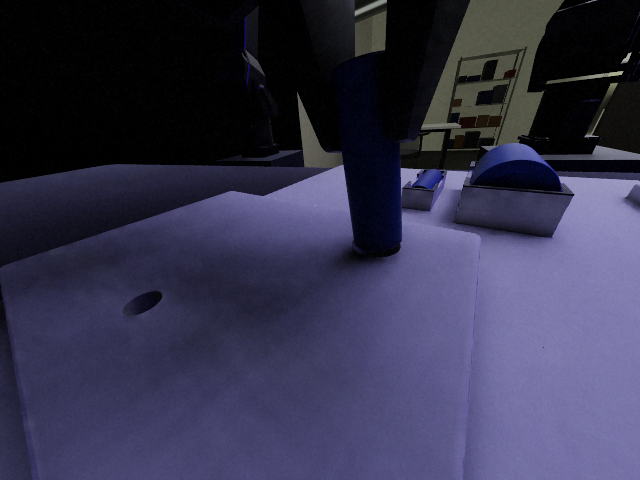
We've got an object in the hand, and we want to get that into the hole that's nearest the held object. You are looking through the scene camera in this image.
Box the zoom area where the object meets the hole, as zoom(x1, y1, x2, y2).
zoom(180, 0, 490, 310)
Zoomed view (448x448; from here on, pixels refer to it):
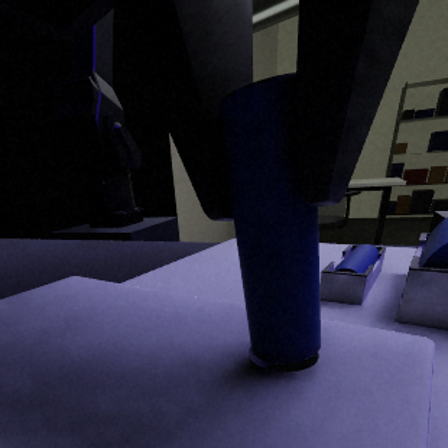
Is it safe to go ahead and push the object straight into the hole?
No. Swing the object's top 8° right, pivoting on its lower end. Move the object 0.1 cm left and 0.2 cm away from the camera. Then guide it straight in.
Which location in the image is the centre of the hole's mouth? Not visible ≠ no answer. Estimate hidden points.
(282, 352)
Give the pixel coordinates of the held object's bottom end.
(285, 347)
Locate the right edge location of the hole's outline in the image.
(318, 354)
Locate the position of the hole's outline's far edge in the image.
(283, 336)
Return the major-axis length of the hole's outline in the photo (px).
70 px
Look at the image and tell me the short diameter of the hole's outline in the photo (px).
34 px
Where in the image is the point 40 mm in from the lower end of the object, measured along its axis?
(269, 155)
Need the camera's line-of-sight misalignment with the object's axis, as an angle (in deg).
61°
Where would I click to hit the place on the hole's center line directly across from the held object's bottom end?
(283, 343)
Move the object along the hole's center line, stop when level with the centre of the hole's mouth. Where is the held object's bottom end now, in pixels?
(284, 356)
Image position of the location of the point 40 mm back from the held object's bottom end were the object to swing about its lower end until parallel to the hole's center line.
(299, 150)
